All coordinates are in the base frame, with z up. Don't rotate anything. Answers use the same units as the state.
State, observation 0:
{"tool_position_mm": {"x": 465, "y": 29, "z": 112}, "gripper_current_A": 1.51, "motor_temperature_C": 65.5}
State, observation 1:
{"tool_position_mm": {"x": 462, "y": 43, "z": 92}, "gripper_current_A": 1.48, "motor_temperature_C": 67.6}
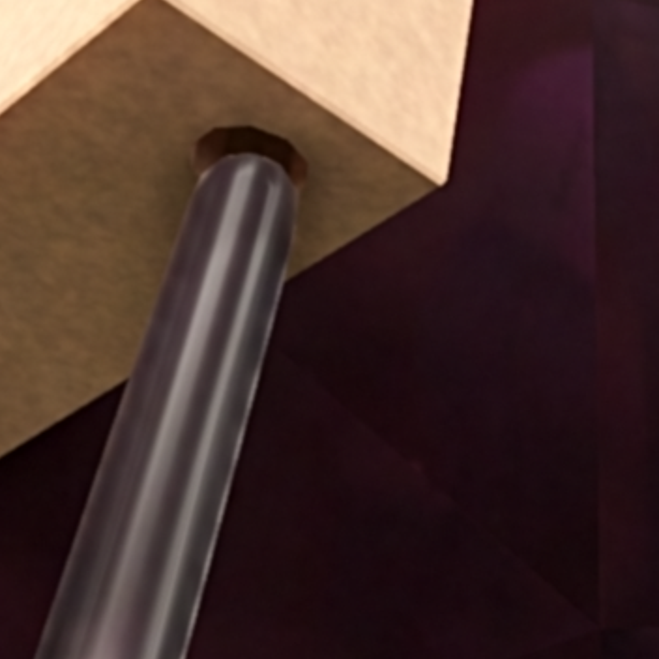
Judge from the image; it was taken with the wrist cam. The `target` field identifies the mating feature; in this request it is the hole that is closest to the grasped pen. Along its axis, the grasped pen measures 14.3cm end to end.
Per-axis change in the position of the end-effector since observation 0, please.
{"x": -3, "y": 14, "z": -20}
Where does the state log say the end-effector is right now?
{"x": 462, "y": 43, "z": 92}
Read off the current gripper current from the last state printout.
1.48 A
